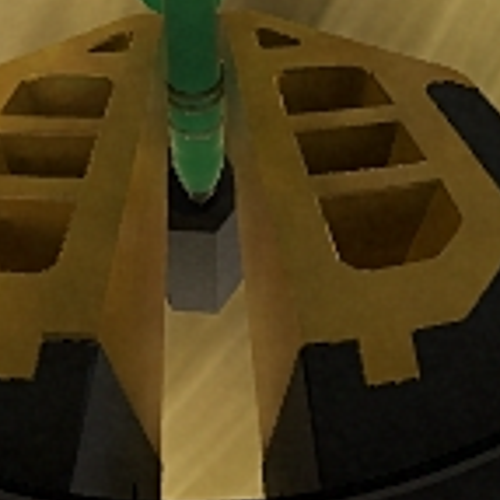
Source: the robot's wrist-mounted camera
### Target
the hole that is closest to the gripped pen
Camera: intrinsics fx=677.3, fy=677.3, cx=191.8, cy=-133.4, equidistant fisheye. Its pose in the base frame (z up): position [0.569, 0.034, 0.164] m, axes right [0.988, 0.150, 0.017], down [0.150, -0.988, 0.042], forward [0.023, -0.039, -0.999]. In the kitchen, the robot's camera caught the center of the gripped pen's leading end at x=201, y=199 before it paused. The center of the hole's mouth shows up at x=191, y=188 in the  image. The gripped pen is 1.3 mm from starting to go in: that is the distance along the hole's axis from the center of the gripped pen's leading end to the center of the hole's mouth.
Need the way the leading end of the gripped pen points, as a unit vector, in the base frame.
[0.17, -0.83, -0.53]
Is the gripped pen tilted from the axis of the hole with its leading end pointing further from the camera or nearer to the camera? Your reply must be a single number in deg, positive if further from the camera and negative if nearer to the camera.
0.6
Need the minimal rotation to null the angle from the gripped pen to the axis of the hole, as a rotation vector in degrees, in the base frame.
[-1, 0, 0]
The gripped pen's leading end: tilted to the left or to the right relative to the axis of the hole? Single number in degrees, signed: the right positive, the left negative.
0.1
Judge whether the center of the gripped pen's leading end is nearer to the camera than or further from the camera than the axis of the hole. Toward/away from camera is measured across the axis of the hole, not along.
Nearer
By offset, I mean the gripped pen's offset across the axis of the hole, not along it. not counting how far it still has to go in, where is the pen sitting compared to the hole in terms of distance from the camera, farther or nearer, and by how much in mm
nearer, 3.4 mm
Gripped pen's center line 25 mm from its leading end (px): x=196, y=130
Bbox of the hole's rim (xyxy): [160, 163, 222, 215]
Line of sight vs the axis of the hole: 29.1°
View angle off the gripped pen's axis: 27.6°
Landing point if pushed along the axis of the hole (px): x=201, y=202
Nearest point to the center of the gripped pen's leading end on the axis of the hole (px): x=190, y=185
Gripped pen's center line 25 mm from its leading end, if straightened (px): x=196, y=129
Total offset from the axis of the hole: 3.8 mm
